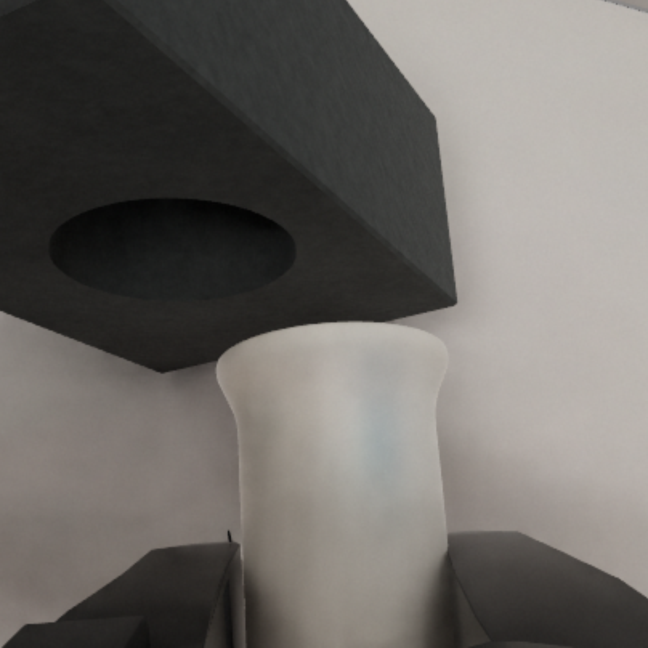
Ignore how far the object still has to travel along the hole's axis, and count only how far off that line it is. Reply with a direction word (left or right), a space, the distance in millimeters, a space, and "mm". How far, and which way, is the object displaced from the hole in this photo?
right 20.3 mm

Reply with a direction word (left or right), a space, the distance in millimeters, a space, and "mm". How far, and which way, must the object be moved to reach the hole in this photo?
left 20.3 mm

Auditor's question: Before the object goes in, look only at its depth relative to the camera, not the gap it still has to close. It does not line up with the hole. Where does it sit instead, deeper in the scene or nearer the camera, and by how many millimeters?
Nearer the camera, 3.9 mm

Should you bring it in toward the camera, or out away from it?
Out away from it
